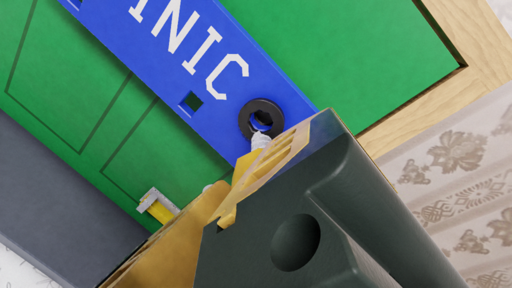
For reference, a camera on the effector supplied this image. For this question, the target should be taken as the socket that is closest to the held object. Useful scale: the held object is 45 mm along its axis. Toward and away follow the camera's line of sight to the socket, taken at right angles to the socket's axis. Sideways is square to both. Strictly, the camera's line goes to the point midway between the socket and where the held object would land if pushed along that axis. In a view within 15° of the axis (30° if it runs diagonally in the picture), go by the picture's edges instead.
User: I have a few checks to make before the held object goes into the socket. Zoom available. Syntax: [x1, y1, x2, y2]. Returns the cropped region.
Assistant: [200, 70, 300, 170]
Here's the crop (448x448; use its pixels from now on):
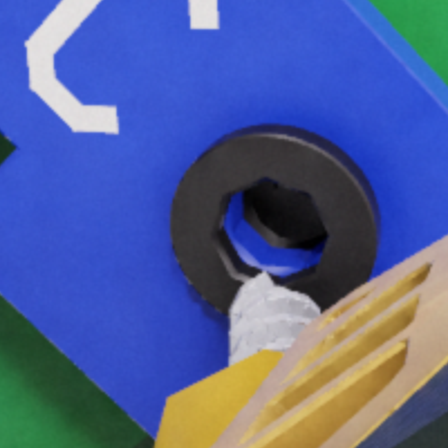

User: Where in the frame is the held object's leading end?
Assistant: (274, 307)

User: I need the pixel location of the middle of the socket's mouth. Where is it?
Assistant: (270, 237)

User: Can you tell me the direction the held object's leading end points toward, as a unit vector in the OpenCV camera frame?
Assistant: [-0.01, -0.53, 0.85]

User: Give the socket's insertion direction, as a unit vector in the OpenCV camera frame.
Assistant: [0.24, -0.45, 0.86]

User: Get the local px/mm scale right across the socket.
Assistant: 8.9

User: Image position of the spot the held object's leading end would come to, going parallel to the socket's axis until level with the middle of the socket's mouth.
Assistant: (278, 299)

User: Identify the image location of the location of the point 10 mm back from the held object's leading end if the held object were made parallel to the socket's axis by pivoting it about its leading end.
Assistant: (253, 348)

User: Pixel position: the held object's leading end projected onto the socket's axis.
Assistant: (266, 245)

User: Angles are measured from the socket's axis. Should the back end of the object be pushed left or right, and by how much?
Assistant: Left, 15°

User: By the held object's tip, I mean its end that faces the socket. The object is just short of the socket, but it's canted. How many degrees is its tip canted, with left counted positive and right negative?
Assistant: +15°

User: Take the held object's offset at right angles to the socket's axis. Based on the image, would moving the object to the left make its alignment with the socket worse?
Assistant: No

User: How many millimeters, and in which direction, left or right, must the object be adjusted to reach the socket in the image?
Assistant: 4.1 mm, left

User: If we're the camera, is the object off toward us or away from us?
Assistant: away from us

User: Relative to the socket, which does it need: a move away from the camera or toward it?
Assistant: toward
